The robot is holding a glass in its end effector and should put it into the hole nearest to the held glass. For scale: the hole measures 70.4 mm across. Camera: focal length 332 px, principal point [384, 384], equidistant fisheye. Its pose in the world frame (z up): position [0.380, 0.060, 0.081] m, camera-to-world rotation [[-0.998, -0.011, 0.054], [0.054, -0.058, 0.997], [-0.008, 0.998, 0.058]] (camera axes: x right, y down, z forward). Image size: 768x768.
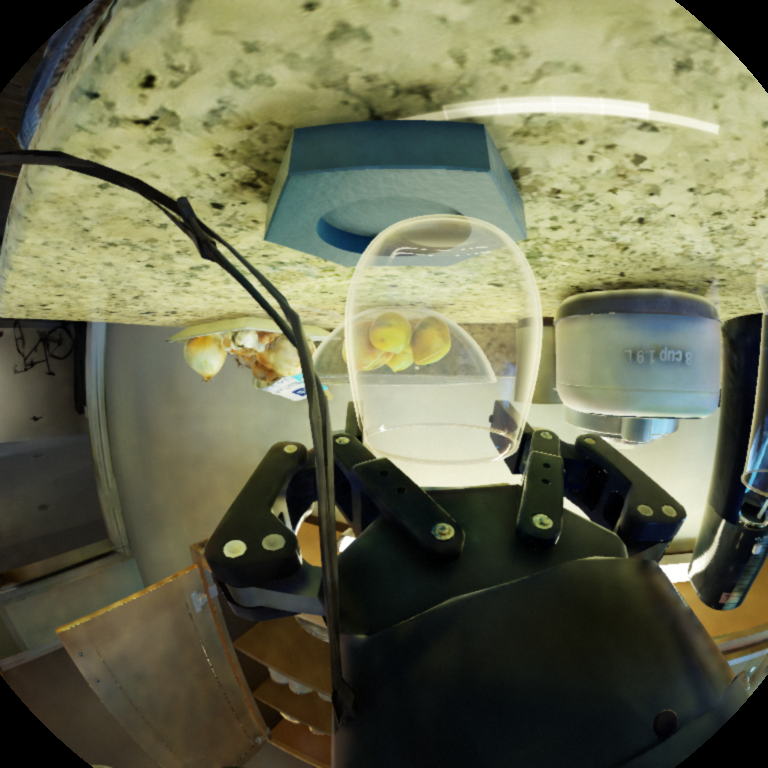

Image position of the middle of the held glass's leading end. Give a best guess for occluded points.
[443, 234]
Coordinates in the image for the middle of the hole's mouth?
[393, 232]
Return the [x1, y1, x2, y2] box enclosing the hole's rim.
[316, 196, 471, 256]
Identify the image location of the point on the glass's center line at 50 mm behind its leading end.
[443, 346]
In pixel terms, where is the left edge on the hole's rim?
[319, 236]
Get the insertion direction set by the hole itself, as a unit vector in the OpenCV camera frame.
[0.01, -1.00, -0.06]
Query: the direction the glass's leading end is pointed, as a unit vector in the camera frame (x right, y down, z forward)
[0.01, -1.00, -0.09]
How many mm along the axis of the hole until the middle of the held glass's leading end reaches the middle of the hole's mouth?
2.8 mm
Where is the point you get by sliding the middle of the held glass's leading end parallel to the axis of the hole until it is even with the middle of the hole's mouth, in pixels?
[442, 228]
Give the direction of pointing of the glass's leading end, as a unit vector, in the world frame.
[-0.01, -0.03, -1.00]
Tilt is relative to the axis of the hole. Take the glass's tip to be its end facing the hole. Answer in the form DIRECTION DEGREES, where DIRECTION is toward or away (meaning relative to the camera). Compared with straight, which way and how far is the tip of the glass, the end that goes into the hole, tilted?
toward 1.7
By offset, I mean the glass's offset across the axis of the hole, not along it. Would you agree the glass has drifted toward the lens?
Yes
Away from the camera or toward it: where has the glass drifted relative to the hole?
Toward it
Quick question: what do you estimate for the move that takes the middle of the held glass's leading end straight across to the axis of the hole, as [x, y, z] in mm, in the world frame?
[21.7, 5.8, 0.0]
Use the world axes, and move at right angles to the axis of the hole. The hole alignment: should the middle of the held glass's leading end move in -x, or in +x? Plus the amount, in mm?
+x, 21.7 mm
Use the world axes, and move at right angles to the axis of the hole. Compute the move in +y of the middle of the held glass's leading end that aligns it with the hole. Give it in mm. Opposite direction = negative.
5.8
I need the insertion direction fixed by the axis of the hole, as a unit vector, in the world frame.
[0.00, 0.00, -1.00]
